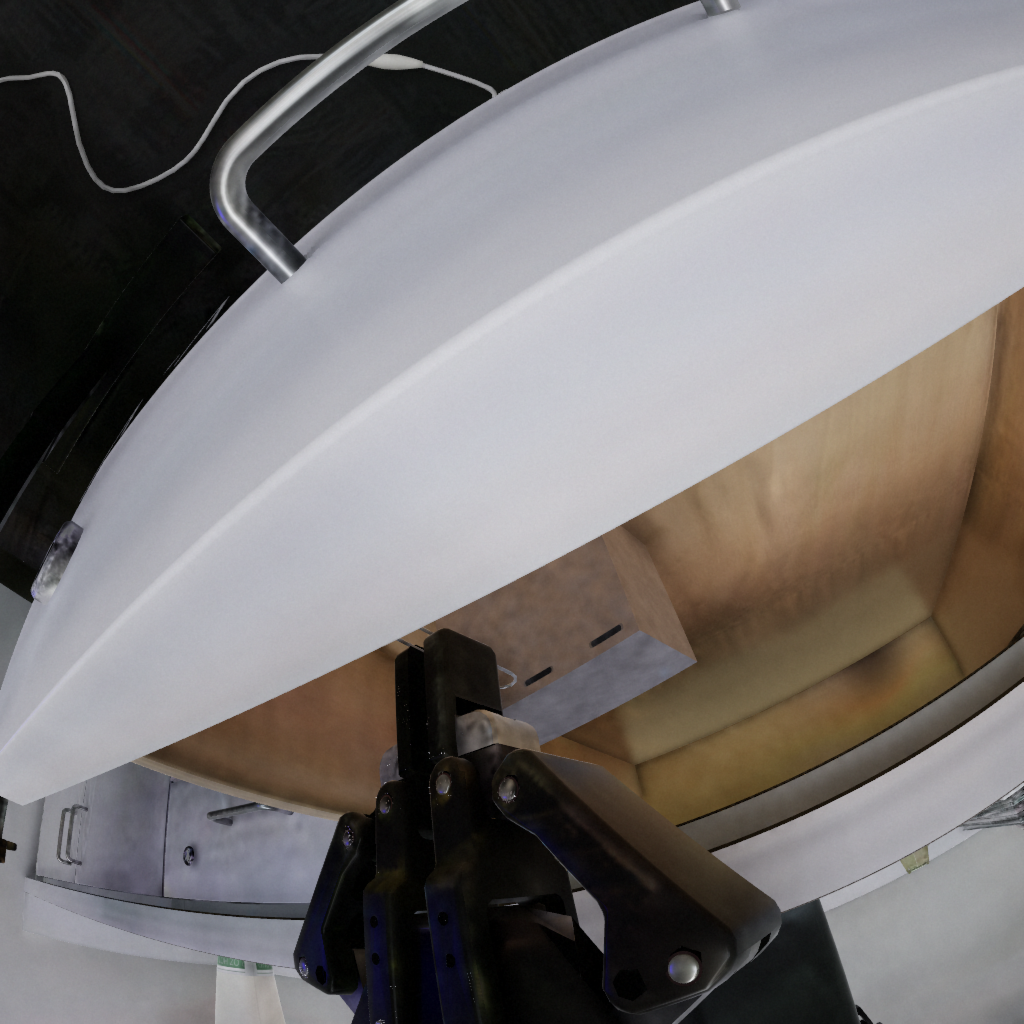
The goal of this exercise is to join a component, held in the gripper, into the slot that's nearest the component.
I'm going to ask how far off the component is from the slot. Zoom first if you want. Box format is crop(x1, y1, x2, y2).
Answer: crop(470, 650, 570, 750)
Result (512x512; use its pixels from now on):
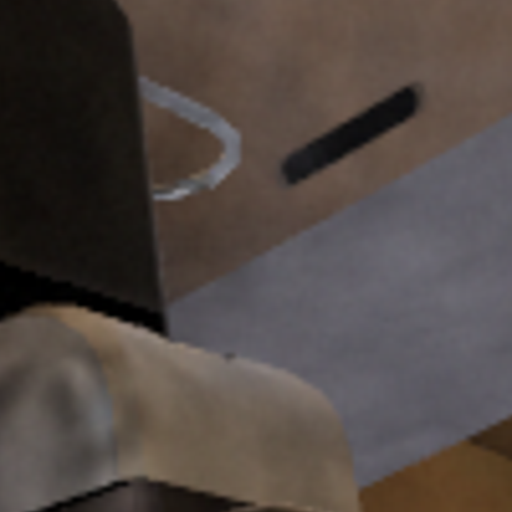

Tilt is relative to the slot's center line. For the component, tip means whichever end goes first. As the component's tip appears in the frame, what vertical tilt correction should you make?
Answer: Tip tilted up

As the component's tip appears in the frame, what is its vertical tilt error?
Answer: Tip tilted down

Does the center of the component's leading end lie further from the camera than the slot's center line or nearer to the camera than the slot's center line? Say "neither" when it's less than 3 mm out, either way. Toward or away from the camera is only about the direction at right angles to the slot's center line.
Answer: neither

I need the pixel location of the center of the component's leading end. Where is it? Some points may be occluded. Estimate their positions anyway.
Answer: (215, 181)

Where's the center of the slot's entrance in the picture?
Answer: (349, 136)

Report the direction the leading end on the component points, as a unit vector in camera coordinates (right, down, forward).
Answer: [0.68, 0.52, 0.52]

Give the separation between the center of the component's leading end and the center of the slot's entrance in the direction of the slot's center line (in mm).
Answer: 9.9 mm

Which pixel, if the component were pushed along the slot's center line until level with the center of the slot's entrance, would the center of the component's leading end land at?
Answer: (318, 213)
